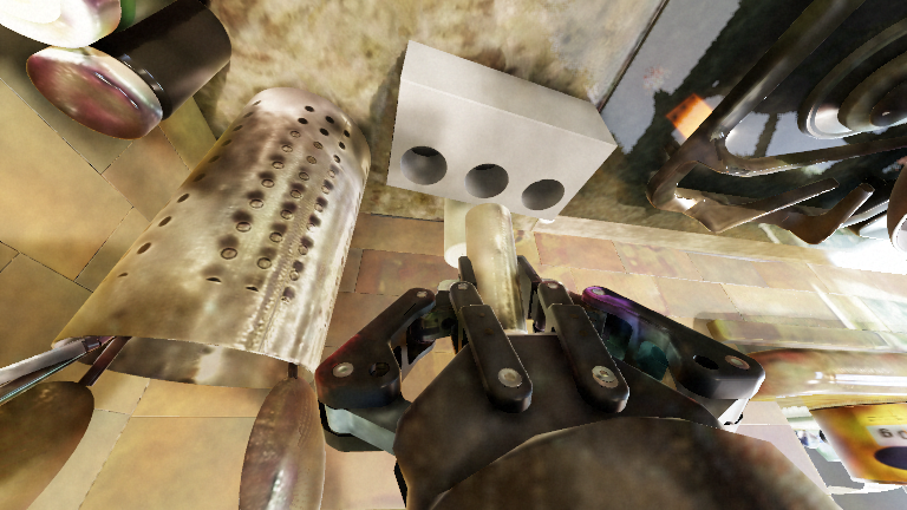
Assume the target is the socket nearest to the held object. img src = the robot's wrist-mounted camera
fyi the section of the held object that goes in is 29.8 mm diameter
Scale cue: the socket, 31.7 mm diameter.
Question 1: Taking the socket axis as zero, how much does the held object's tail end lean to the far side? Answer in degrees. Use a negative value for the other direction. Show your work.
If it were straight, the held object would be seen about 48° from end-on
It's seen about 52° from end-on
Its tail end leans 52 - 48 = 4° to the far side, so its leading end points to the near side
=> 4
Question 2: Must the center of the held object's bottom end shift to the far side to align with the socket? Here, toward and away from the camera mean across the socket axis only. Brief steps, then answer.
Leading end at (487, 217), socket at (486, 182)
Gap along the axis ≈ 31.7 mm
Pushed straight in, it lands at (484, 184)
Its miss has a component of 2.4 px to the far side
Scale that way ≈ 1.08 px/mm
Offset = 2.4 / 1.08 = 2.2 mm
=> no
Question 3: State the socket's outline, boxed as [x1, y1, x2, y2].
[464, 163, 508, 198]
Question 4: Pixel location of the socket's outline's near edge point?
(484, 163)
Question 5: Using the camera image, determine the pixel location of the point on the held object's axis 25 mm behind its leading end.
(490, 249)
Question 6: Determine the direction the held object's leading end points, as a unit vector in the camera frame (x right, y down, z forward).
[-0.01, -0.86, 0.51]
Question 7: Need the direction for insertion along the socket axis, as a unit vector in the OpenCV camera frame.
[0.00, -0.82, 0.58]
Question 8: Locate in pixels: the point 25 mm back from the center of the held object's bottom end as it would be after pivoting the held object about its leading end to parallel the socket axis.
(490, 247)
